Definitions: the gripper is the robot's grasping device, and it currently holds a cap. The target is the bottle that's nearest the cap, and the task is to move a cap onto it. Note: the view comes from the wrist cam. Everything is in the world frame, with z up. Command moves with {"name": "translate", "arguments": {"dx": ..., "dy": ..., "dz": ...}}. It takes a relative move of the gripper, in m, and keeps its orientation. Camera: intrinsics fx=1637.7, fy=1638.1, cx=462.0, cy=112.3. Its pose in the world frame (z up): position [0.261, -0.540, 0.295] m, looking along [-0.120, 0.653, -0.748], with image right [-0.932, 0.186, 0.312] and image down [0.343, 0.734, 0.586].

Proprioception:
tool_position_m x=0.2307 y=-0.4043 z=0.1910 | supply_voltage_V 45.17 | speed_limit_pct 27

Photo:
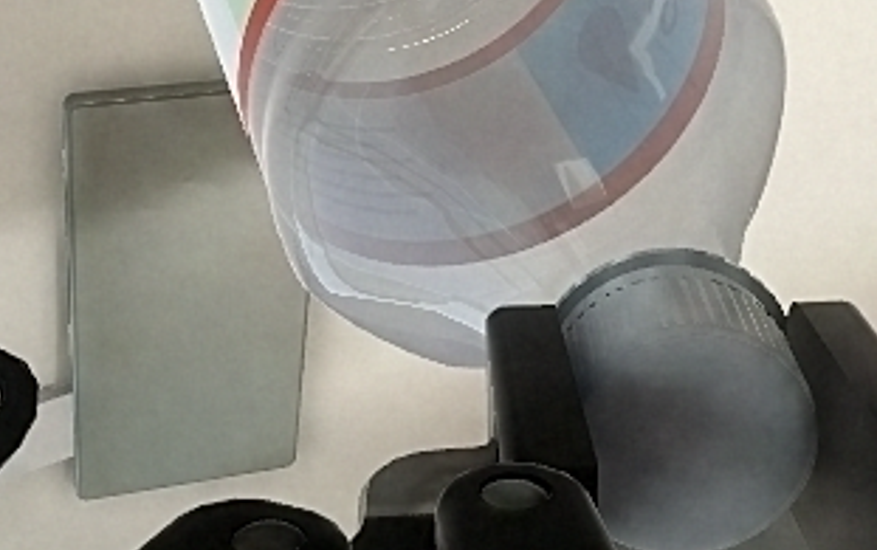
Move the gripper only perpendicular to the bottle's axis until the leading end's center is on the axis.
{"name": "translate", "arguments": {"dx": 0.0001, "dy": 0.0001, "dz": 0.0000}}
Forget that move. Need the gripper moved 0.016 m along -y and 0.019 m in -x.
{"name": "translate", "arguments": {"dx": -0.0190, "dy": -0.0160, "dz": 0.0000}}
